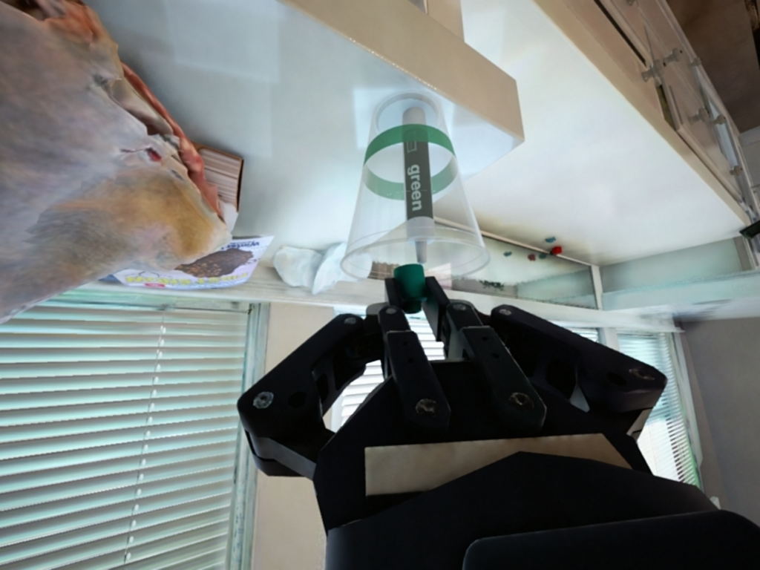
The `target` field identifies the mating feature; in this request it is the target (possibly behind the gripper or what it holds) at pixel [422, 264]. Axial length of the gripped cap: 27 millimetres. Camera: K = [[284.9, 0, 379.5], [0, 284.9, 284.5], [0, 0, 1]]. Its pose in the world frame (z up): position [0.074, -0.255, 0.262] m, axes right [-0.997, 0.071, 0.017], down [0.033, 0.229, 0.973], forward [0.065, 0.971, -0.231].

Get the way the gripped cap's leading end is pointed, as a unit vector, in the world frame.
[0.05, 0.07, -1.00]

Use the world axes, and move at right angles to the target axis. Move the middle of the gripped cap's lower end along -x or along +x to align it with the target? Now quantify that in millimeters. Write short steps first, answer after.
Move right ≈ 8.6 mm, along [-1.00, -0.06, 0.00]
Move farther from the camera ≈ 3.3 mm, along [-0.06, 1.00, 0.00]
x: 8.6 × -1.0 + 3.3 × -0.06 = -8.8 mm
=> -x, 8.8 mm

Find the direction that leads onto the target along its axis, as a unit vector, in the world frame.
[0.00, 0.00, -1.00]

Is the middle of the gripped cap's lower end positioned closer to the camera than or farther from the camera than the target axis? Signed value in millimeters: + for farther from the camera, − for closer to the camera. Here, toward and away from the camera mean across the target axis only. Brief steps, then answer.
Leading end at [408, 268], target at [422, 264]
Gap along the axis ≈ 3.1 mm
Pushed straight on, it lands at [407, 263]
Its miss has a component of 1.6 px closer to the camera
Scale that way ≈ 0.49 px/mm
Offset = 1.6 / 0.49 = 3.3 mm
=> -3.3

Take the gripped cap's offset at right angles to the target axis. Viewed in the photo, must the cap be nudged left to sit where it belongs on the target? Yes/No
No

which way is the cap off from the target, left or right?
left
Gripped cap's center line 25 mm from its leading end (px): [412, 308]
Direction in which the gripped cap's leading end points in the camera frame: [-0.07, -0.95, 0.30]
